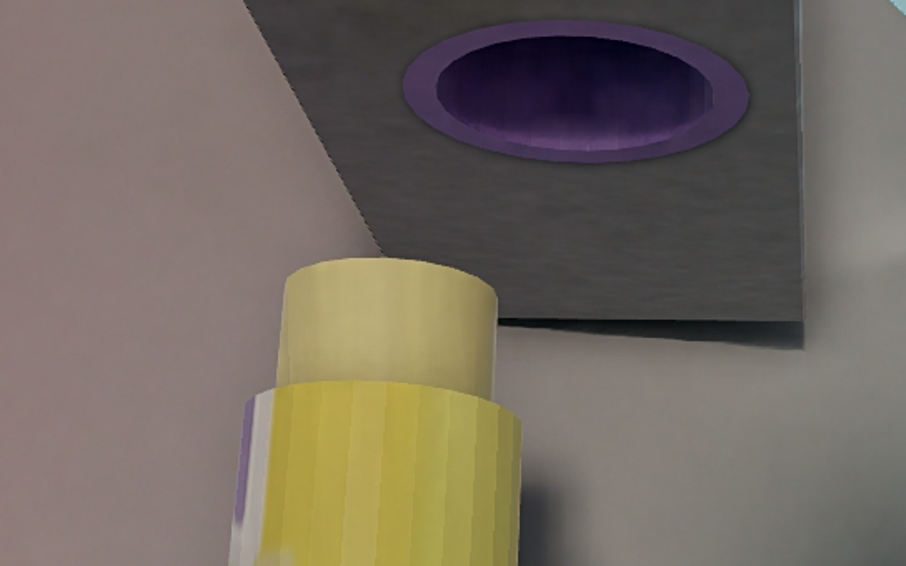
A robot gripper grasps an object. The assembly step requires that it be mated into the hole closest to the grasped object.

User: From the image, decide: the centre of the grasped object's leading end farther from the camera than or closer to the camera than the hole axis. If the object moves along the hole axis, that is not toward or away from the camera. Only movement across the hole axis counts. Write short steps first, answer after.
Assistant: Leading end at (390, 293), hole at (574, 96)
Gap along the axis ≈ 16.2 mm
Pushed straight in, it lands at (405, 100)
Its miss has a component of 13.3 px farther from the camera
Scale that way ≈ 5.17 px/mm
Offset = 13.3 / 5.17 = 2.6 mm
Answer: farther
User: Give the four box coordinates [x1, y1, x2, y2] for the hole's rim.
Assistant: [436, 35, 714, 150]
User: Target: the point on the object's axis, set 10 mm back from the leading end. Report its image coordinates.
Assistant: (382, 421)
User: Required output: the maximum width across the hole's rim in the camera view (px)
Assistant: 279
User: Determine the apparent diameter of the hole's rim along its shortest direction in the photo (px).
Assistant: 114
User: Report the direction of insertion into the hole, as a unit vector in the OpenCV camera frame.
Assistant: [0.07, -0.90, 0.43]
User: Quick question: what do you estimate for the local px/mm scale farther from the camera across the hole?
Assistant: 5.3
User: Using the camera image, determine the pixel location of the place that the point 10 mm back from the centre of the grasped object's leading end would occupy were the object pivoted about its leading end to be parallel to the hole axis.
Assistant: (381, 421)
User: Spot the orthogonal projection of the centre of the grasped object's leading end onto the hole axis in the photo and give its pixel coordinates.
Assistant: (566, 293)
